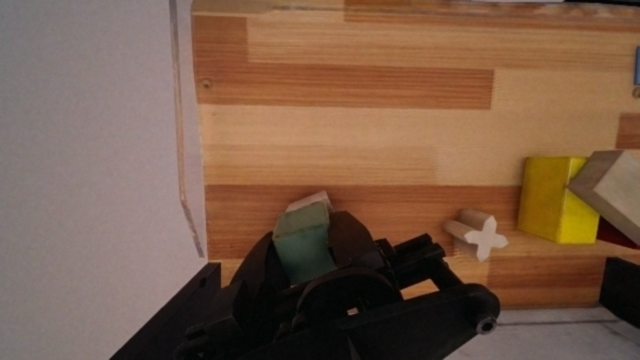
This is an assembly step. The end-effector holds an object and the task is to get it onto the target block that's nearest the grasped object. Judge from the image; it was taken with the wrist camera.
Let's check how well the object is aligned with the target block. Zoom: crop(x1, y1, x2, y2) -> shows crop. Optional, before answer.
crop(250, 180, 360, 290)
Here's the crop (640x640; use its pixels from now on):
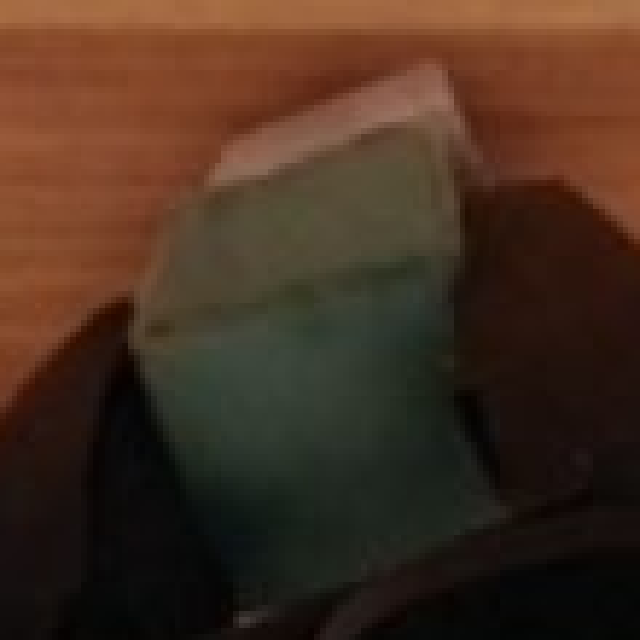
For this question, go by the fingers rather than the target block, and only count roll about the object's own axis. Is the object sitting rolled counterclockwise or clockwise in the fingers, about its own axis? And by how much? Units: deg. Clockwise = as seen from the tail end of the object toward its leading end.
8° clockwise
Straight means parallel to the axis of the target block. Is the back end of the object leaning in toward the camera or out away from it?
away
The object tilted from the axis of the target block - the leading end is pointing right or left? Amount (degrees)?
0°
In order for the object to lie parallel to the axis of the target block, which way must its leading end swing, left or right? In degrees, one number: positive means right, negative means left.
0
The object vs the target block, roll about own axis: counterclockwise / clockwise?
clockwise
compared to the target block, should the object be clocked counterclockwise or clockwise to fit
counterclockwise
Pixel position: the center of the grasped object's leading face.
[341, 281]
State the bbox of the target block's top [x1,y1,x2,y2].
[194, 93, 547, 435]
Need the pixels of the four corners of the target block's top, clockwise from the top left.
[194, 196], [452, 93], [547, 334], [296, 435]
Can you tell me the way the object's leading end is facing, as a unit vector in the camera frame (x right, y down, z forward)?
[-0.05, -0.24, 0.97]
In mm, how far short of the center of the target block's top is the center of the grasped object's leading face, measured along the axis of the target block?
3 mm
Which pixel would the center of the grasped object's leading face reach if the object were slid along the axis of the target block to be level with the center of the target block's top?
[341, 272]
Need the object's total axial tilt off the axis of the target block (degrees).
9
